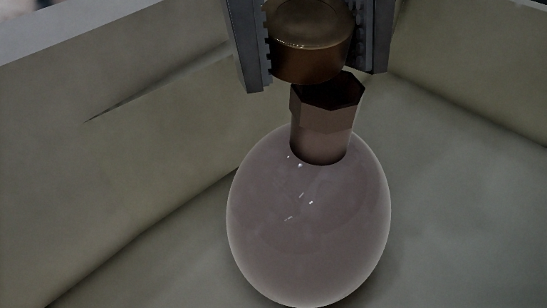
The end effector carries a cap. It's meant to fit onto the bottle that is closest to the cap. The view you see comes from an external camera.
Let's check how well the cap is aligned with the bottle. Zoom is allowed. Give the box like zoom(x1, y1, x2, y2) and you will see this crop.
zoom(210, 0, 450, 240)
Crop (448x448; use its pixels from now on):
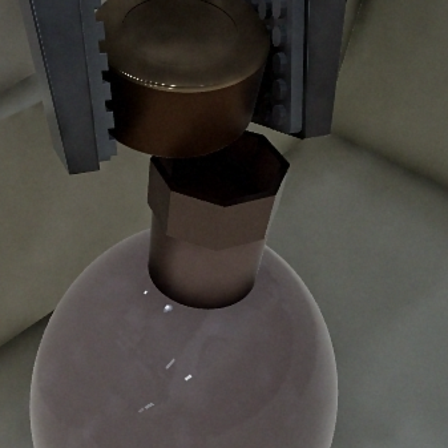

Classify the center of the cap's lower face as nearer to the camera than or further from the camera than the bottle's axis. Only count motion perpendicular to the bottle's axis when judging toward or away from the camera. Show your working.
Lower end at (171, 102), bottle at (220, 161)
Gap along the axis ≈ 4.1 mm
Pushed straight on, it lands at (169, 122)
Its miss has a component of 33.5 px further from the camera
Scale that way ≈ 3.24 px/mm
Offset = 33.5 / 3.24 = 10.3 mm
So: Further

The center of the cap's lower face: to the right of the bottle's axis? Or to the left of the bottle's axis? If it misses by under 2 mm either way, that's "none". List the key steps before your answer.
Lower end at (171, 102), bottle at (220, 161)
Gap along the axis ≈ 4.1 mm
Pushed straight on, it lands at (169, 122)
Its miss has a component of 55.4 px to the left
Scale that way ≈ 5.63 px/mm
Offset = 55.4 / 5.63 = 9.8 mm
So: Left

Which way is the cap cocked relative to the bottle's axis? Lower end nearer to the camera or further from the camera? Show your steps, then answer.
If it were straight, the cap would be seen about 59° from end-on
It's seen about 51° from end-on
Its tail end leans 59 - 51 = 8° nearer to the camera, so its lower end points further from the camera
So: Further

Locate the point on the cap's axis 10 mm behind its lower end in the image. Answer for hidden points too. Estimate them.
(176, 53)

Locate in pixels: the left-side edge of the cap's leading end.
(91, 92)

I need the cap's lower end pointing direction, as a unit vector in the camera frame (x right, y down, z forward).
[-0.02, 0.55, 0.83]

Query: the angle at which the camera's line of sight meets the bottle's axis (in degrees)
54 degrees
